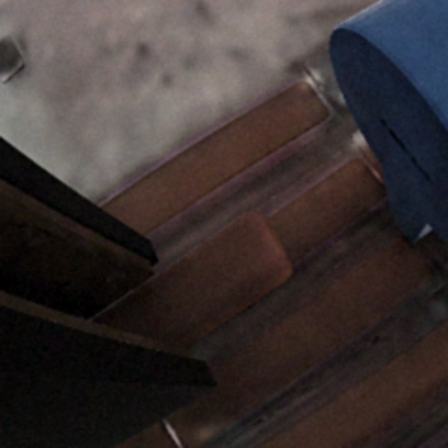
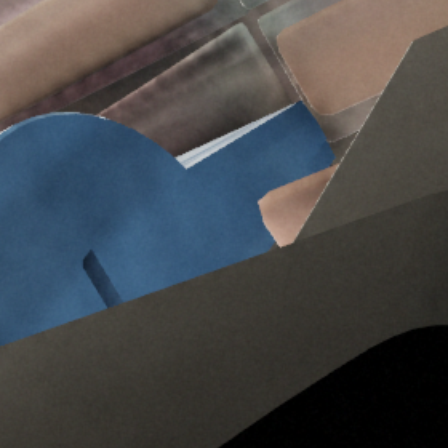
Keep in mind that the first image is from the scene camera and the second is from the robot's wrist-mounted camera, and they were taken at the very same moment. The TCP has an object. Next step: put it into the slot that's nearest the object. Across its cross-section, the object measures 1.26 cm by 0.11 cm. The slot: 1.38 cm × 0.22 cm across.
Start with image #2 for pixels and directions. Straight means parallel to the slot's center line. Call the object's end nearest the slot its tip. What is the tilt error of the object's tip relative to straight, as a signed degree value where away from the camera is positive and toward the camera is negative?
-9°
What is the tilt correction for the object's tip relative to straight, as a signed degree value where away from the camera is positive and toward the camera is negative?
+9°
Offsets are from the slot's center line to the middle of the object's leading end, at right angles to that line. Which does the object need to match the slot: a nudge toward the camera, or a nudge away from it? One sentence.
It needs a nudge away from the camera.
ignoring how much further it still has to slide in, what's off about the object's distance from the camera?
it's too close
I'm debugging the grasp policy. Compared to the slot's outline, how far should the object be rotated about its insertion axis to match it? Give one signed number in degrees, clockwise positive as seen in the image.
12°
